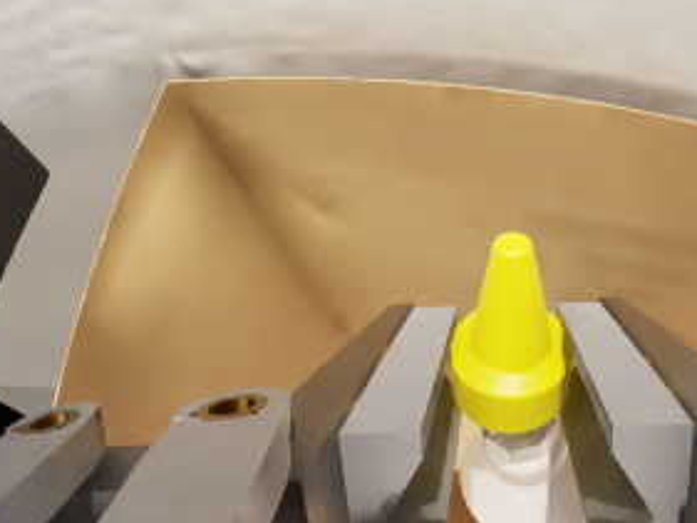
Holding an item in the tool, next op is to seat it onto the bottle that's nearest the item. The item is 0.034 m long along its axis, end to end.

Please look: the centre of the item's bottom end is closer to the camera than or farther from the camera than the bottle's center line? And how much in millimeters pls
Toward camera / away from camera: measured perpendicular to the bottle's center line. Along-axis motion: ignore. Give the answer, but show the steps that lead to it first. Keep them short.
Leading end at (510, 386), bottle at (517, 413)
Gap along the axis ≈ 13.9 mm
Pushed straight on, it lands at (518, 415)
Its miss has a component of 2.3 px closer to the camera
Scale that way ≈ 4.79 px/mm
Offset = 2.3 / 4.79 = 0.5 mm
Final answer: 0.5 mm closer
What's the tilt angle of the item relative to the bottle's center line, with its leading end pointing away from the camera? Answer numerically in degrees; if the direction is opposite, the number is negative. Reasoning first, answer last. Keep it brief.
Leading end at (510, 386)
30 mm back along its center line: (512, 263)
If it were straight, that would be at (484, 296)
The difference has a component of 27.3 px farther from the camera
At about 6.02 px/mm, that's 27.3 / 6.02 = 4.5 mm
Its top leans asin(4.5 / 30) = 9° that way, so its leading end points closer to the camera
Final answer: -9
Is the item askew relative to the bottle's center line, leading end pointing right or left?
left
